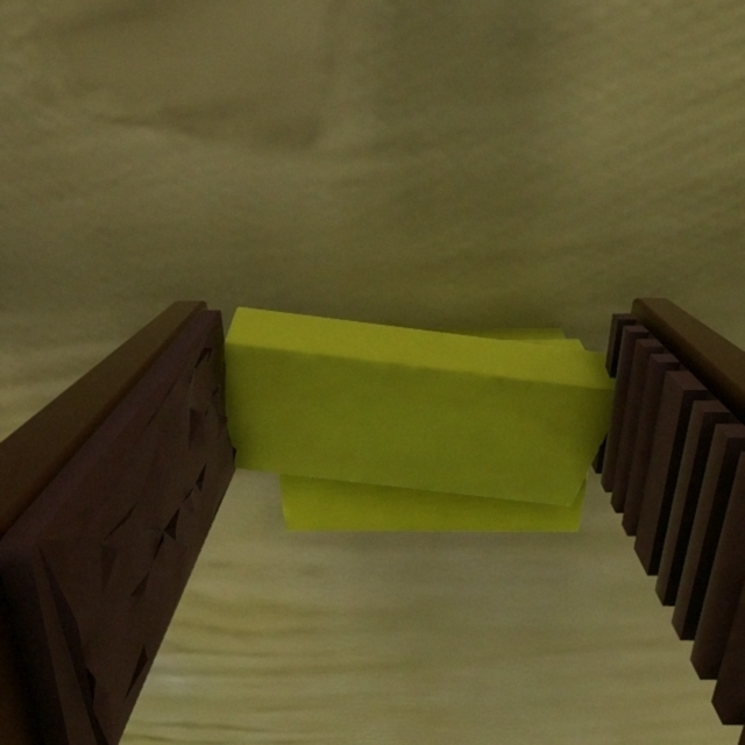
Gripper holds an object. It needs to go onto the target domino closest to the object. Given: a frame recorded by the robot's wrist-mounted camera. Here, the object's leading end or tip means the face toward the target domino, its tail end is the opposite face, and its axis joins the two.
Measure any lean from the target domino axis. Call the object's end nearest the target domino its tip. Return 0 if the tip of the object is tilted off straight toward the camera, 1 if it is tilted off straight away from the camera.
0

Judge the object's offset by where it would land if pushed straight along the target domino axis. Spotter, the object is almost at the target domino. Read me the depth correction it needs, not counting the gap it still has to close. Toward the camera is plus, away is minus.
-18 mm

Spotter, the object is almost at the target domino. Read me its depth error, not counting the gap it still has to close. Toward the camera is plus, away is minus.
+18 mm

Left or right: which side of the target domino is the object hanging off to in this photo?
left

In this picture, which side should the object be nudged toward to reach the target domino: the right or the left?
It should be nudged toward the right.

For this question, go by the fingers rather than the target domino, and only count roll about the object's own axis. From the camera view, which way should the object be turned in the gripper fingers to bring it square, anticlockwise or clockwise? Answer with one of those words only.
anticlockwise

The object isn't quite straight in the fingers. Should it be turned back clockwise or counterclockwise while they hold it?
It should be turned back counterclockwise, 9 degrees.

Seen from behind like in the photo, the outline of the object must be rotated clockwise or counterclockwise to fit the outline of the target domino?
counterclockwise

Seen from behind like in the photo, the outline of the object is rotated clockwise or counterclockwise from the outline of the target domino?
clockwise
